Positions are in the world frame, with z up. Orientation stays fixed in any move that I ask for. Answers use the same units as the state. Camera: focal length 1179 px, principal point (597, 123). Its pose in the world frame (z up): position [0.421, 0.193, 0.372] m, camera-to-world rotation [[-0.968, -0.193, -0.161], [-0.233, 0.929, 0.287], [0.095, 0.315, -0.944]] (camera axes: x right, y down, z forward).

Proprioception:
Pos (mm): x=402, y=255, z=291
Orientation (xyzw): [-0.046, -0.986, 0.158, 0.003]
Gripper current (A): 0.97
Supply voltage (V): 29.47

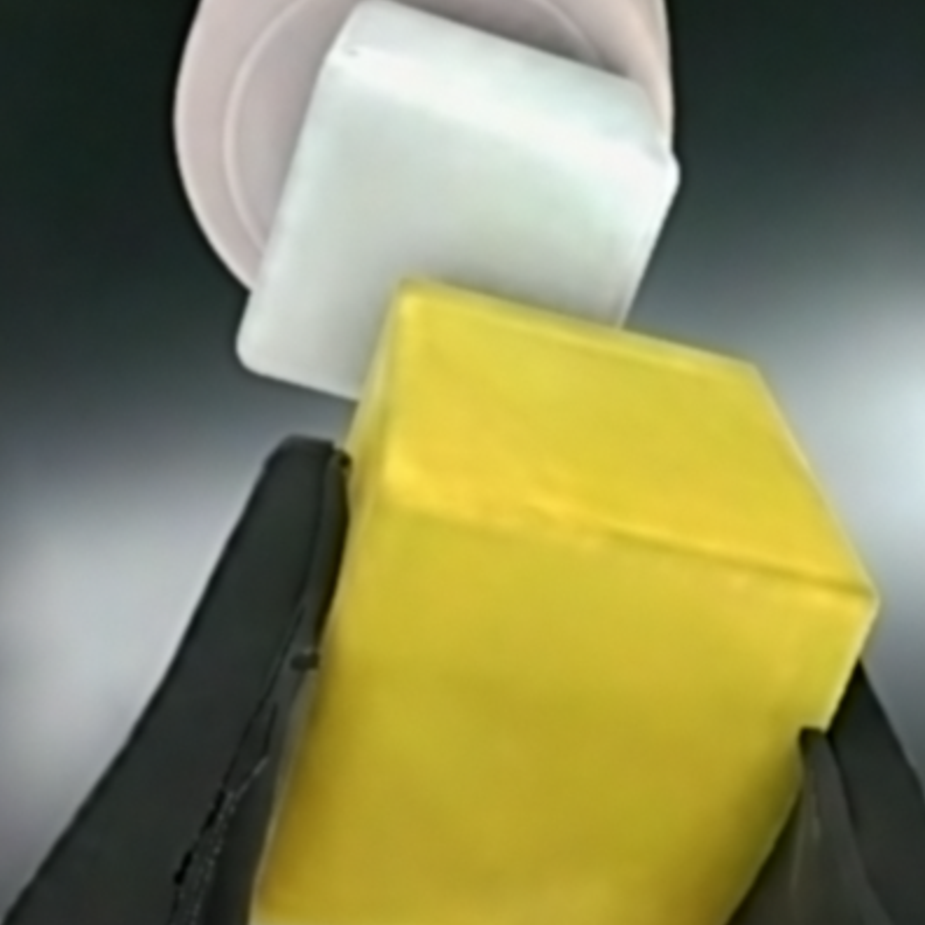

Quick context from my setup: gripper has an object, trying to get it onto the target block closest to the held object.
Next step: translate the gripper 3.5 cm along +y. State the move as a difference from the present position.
x=0, y=35, z=0
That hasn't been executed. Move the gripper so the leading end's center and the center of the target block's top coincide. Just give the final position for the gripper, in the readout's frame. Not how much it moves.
x=412, y=237, z=288
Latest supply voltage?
29.47 V
